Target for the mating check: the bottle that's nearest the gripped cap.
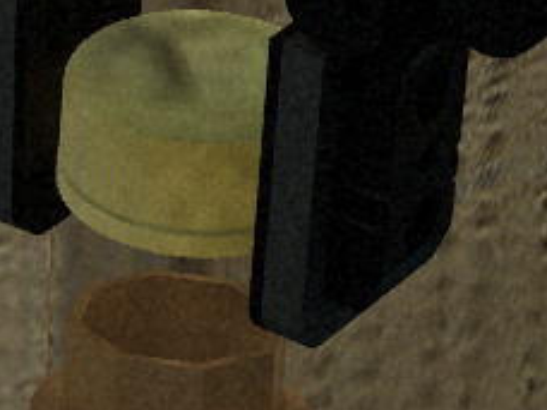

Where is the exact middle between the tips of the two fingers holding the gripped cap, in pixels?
(191, 198)
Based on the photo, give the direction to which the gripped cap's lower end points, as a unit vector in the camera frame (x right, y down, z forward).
[-0.02, 0.86, 0.52]
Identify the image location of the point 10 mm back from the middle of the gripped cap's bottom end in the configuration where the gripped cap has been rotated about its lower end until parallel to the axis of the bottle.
(202, 101)
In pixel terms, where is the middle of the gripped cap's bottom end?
(195, 184)
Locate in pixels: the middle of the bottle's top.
(177, 318)
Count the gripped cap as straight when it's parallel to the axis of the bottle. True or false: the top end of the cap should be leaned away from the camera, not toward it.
True
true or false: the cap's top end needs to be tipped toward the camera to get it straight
false
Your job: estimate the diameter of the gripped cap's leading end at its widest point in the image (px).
279
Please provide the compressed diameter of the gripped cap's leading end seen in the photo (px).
145
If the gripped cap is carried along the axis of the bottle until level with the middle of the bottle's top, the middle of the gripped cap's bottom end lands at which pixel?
(184, 318)
